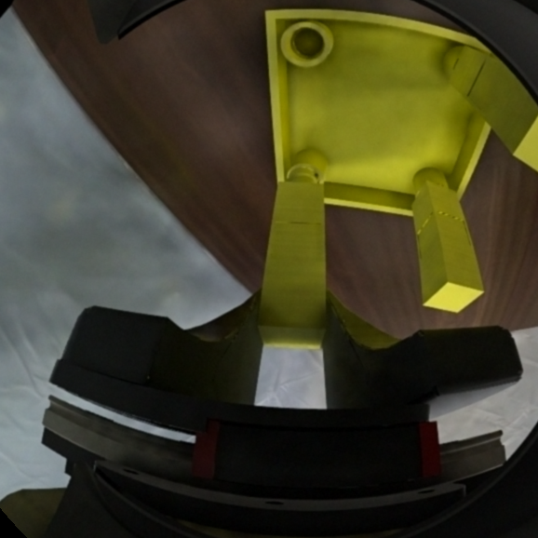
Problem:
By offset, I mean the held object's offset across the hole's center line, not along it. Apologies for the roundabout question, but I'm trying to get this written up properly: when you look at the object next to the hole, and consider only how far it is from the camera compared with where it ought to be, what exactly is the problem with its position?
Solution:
It's too close to the camera
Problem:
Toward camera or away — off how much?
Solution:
15.1 mm toward the camera.
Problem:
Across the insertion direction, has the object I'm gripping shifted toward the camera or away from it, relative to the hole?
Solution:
It has shifted toward the camera.
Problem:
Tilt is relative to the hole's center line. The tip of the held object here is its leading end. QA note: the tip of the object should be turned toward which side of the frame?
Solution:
Right
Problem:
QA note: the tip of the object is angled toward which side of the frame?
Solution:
Left
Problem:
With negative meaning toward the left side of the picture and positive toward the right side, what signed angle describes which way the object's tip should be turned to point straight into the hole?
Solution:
+8°
